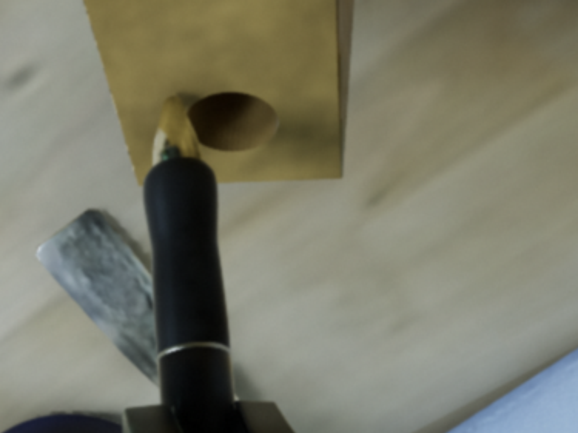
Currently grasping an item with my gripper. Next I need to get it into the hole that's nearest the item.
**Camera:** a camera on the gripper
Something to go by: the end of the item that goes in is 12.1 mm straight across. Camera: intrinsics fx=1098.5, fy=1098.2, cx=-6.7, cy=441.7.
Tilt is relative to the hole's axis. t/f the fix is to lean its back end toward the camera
true

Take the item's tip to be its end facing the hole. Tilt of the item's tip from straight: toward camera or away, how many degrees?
Toward, 5°

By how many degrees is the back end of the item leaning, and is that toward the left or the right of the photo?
11°, toward the right.

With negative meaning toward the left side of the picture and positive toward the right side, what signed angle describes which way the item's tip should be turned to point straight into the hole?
+11°

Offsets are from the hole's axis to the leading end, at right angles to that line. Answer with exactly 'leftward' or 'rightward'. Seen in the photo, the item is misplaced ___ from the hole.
leftward

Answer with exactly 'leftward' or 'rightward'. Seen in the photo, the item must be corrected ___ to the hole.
rightward

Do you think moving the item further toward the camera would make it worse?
Yes
